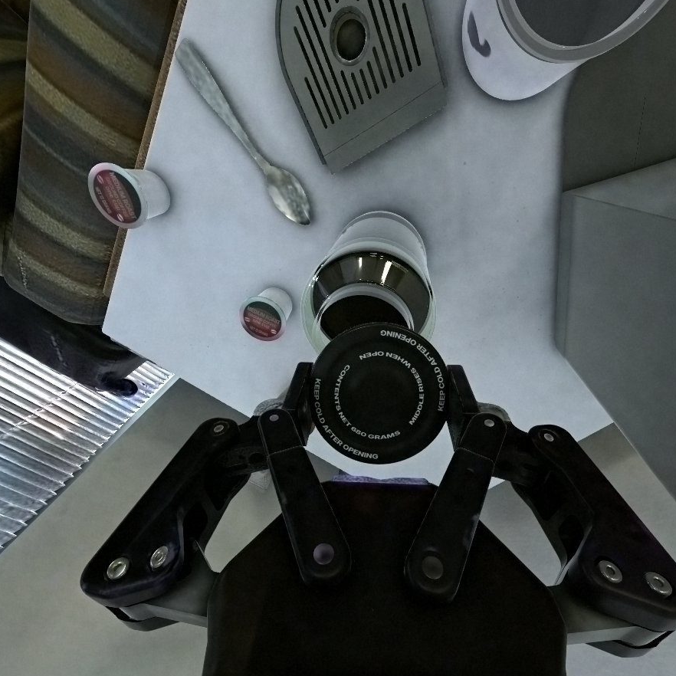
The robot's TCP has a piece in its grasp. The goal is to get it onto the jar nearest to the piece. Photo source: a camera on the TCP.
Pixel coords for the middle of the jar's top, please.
(362, 341)
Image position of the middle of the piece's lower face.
(378, 392)
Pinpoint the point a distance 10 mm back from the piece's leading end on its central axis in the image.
(378, 396)
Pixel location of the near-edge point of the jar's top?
(368, 291)
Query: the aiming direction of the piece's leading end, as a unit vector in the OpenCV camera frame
[0.04, -0.15, 0.99]
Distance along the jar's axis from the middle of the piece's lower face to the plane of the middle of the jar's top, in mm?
42.2 mm
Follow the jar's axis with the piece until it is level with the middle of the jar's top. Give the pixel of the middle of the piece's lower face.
(382, 350)
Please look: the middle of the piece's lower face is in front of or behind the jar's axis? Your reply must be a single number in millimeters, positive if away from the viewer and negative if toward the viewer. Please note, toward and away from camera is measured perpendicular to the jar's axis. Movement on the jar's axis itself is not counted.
3.5
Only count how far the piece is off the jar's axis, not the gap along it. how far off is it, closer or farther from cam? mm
farther, 3.5 mm
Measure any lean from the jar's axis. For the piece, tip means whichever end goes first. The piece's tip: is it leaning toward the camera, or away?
away
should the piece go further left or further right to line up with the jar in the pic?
further left
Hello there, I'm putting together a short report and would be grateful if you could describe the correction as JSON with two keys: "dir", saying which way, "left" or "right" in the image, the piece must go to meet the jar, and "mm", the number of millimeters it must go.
{"dir": "left", "mm": 12.5}
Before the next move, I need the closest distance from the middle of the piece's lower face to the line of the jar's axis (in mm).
13.0
